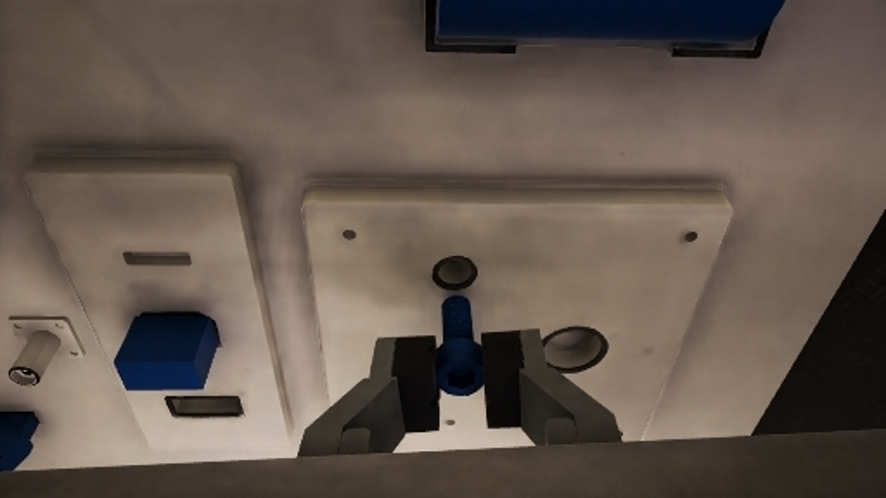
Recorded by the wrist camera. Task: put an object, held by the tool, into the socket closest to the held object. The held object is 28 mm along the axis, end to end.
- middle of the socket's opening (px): (454, 273)
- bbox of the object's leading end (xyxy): [441, 294, 470, 317]
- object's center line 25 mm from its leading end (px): (460, 369)
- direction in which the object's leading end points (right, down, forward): [-0.02, -0.55, 0.83]
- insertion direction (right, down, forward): [-0.03, -0.64, 0.77]
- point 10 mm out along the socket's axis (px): (456, 299)
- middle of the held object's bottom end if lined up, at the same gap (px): (455, 280)
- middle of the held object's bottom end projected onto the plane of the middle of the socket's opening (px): (455, 299)

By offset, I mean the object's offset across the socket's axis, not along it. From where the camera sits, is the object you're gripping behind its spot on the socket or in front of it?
Behind

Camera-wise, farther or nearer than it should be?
Farther

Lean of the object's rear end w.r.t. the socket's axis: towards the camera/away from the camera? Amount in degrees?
towards, 6°

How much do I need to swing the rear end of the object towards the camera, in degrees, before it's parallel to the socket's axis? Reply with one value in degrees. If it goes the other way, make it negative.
-6
